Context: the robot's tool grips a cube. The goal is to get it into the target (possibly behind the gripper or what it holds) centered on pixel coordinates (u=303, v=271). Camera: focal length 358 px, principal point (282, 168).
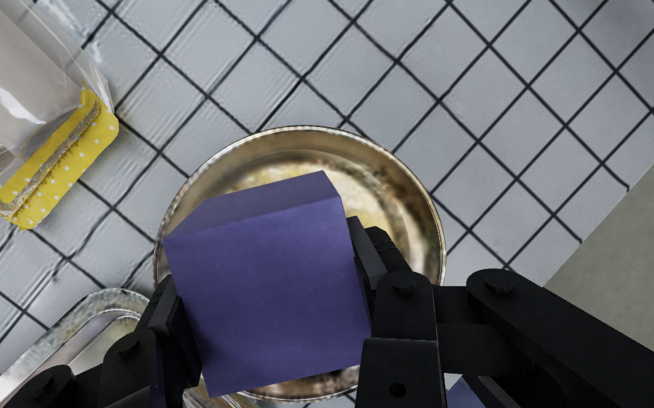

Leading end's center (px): (278, 241)
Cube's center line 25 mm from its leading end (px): (276, 265)
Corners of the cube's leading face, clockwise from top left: (203, 199), (323, 169), (350, 281), (235, 308)
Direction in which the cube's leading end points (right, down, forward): [0.01, -0.14, 0.99]
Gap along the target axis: 17.5 mm
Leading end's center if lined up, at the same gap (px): (307, 287)
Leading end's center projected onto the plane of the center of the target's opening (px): (277, 229)
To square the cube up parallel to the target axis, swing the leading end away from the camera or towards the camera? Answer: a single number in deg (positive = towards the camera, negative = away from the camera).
-1
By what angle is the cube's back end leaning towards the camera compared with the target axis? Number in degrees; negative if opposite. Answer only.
-1
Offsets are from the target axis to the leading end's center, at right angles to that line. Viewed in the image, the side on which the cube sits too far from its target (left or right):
Left
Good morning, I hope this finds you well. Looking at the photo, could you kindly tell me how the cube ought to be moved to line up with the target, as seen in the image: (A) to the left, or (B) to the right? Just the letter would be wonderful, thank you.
B
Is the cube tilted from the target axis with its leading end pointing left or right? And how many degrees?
3 degrees right
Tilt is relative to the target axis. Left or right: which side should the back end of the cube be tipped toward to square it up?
Right
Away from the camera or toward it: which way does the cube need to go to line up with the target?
away
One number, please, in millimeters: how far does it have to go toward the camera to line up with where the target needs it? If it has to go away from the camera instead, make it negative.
-22.8 mm
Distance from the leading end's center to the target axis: 24.4 mm
